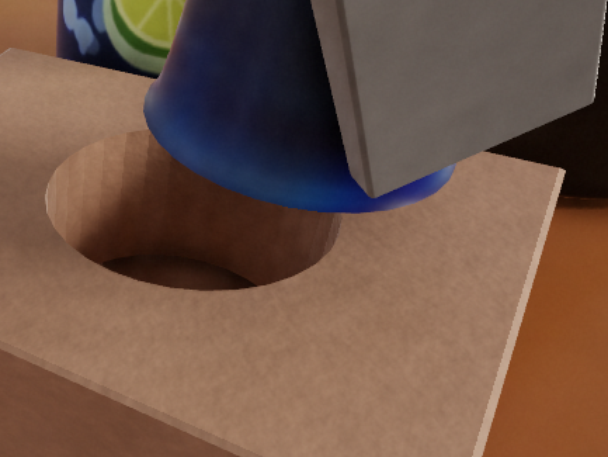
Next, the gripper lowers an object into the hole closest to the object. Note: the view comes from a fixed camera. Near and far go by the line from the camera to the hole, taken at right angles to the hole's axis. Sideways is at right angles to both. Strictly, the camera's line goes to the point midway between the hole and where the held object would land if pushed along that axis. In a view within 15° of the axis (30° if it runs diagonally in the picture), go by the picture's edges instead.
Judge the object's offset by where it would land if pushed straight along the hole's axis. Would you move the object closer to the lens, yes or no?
No
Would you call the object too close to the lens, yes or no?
Yes
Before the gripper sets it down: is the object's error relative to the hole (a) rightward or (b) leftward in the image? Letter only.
a
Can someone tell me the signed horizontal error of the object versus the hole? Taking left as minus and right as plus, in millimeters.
+12.8 mm
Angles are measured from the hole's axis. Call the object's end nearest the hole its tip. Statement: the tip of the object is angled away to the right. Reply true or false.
false
